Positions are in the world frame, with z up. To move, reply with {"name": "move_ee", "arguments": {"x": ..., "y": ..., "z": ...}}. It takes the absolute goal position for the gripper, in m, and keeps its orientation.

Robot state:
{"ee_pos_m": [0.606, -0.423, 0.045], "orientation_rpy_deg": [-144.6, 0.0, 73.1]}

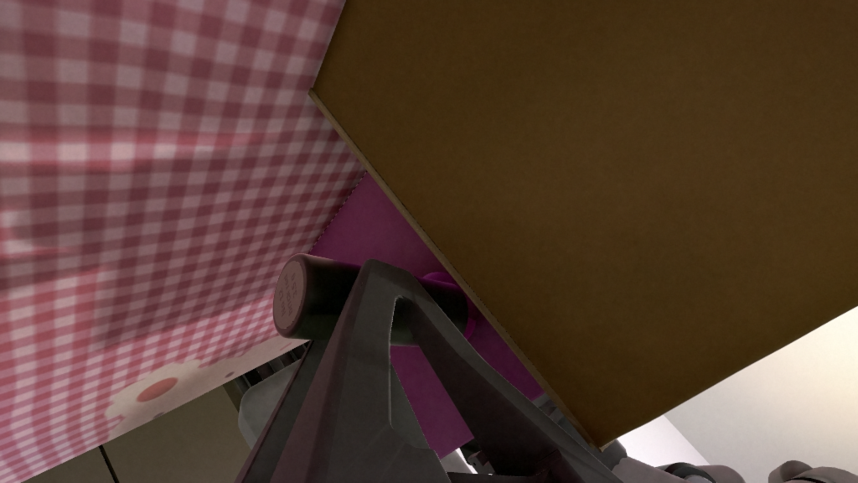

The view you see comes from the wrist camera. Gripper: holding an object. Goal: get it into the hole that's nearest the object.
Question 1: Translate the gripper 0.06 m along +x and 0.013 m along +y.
{"name": "move_ee", "arguments": {"x": 0.666, "y": -0.410, "z": 0.045}}
